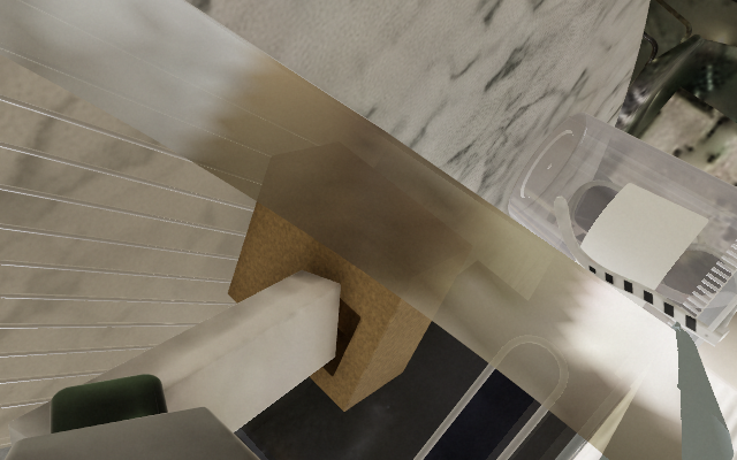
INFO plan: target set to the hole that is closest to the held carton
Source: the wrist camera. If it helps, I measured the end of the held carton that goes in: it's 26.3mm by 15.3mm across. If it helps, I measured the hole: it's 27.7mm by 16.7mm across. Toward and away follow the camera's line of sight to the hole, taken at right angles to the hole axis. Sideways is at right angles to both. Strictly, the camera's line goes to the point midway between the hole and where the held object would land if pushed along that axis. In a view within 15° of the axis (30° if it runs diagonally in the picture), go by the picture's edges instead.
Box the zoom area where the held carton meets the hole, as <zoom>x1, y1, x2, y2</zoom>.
<zoom>70, 100, 430, 460</zoom>
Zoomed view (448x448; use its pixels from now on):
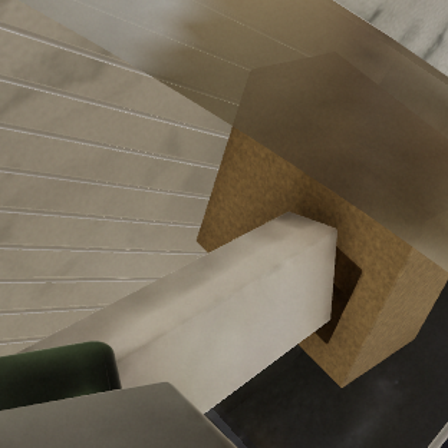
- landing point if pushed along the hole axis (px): (314, 263)
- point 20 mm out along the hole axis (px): (265, 317)
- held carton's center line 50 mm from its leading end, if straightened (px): (147, 344)
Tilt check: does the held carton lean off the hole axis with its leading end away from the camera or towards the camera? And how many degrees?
away, 5°
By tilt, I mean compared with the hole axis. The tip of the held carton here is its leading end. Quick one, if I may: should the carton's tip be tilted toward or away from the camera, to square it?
Toward
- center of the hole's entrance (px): (322, 287)
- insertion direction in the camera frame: [0.62, -0.24, 0.74]
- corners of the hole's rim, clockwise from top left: (316, 228), (363, 270), (327, 345), (285, 303)
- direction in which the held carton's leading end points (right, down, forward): [0.52, -0.27, 0.81]
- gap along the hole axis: 2 mm
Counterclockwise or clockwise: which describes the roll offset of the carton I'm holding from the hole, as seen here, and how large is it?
Counterclockwise, 20°.
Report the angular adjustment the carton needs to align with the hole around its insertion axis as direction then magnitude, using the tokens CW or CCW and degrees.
CW 20
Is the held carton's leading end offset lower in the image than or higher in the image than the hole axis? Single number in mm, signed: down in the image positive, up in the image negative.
-6
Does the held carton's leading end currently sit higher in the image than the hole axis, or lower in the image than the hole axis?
higher
